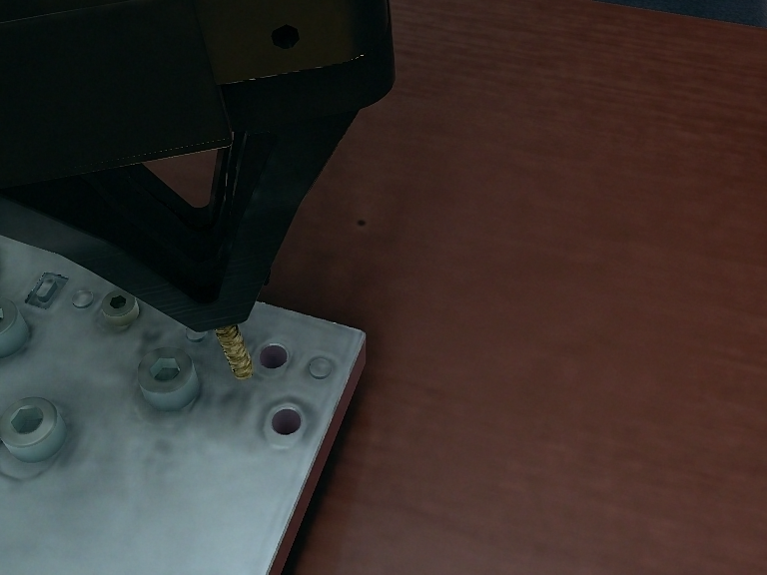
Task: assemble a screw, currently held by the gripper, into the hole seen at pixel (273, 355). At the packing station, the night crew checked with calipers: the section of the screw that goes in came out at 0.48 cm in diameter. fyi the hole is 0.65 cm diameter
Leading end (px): [245, 373]
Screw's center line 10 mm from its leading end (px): [235, 349]
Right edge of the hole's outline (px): [287, 353]
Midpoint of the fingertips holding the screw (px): [217, 290]
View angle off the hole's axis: 33°
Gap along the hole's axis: 4 mm
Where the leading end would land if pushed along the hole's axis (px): [246, 381]
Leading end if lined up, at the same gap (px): [271, 347]
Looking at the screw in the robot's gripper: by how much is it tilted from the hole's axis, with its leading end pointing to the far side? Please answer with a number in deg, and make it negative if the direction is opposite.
-2
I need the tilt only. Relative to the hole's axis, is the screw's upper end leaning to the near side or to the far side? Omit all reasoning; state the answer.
Far side
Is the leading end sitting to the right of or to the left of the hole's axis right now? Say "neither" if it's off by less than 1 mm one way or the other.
Left
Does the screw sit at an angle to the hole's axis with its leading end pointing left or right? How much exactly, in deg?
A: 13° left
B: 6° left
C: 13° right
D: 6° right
D
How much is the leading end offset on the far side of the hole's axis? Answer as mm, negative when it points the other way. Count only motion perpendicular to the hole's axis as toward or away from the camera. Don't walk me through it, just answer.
-6
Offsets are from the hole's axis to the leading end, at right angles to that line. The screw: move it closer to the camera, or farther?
Farther
